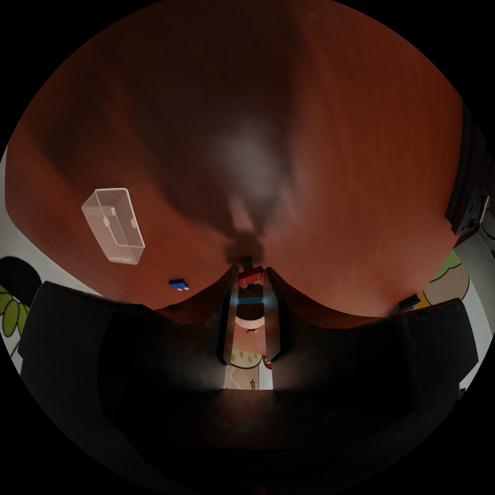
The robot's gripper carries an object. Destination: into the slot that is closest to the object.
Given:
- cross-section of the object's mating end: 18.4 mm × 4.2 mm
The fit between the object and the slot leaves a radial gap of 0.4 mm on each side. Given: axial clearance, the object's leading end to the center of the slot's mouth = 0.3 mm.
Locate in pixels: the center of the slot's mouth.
(250, 300)

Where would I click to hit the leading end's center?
(250, 285)

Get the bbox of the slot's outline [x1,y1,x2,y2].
[237, 296, 263, 304]

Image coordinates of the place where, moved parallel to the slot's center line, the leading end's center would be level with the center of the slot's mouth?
(250, 286)

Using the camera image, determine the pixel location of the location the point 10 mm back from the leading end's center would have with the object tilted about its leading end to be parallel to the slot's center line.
(250, 279)

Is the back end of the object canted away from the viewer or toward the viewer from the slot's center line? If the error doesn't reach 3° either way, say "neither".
neither

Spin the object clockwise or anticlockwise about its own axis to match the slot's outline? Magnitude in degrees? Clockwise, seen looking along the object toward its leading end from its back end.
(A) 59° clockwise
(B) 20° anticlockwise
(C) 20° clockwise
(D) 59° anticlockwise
C

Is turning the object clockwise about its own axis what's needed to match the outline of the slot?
Yes

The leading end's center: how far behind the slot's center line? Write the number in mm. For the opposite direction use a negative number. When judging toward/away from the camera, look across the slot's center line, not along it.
12.8

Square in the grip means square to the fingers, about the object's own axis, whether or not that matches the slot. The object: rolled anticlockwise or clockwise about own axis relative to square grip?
Anticlockwise

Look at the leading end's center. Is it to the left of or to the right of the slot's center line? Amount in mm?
0.5 mm right
